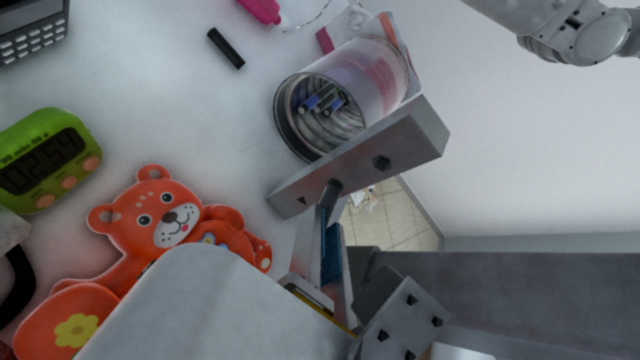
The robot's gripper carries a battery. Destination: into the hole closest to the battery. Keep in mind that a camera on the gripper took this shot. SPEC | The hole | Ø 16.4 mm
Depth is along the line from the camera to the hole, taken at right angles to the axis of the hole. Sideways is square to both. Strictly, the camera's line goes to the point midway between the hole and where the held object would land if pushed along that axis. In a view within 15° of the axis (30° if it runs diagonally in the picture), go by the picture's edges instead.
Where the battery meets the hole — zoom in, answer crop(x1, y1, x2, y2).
crop(290, 140, 390, 240)
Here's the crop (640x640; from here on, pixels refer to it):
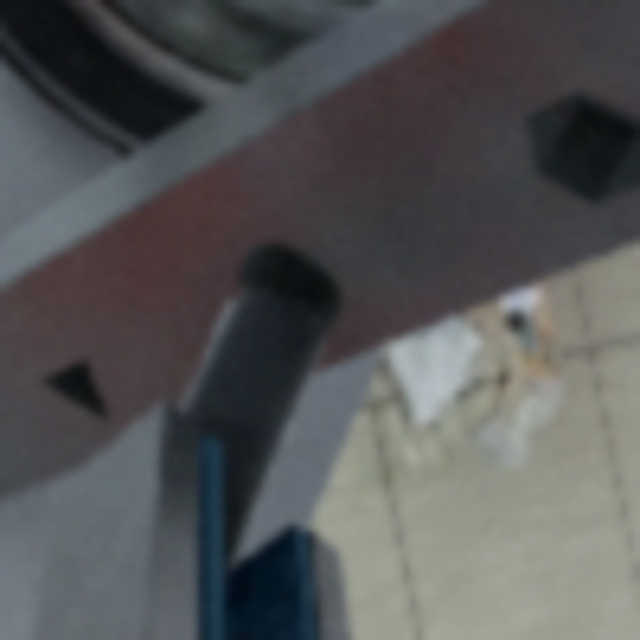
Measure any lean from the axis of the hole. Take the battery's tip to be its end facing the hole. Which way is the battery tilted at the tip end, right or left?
Left
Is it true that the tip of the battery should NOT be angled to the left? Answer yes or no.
yes
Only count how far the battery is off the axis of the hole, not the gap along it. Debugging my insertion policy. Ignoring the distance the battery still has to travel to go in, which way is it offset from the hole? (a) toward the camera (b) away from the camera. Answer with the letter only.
a
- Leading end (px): (279, 318)
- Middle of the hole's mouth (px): (289, 289)
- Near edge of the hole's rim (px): (312, 258)
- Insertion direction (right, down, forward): [0.49, -0.60, 0.63]
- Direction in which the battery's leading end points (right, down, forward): [0.35, -0.69, 0.63]
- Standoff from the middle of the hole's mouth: 10.4 mm
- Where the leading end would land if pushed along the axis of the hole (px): (313, 272)
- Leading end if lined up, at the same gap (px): (255, 334)
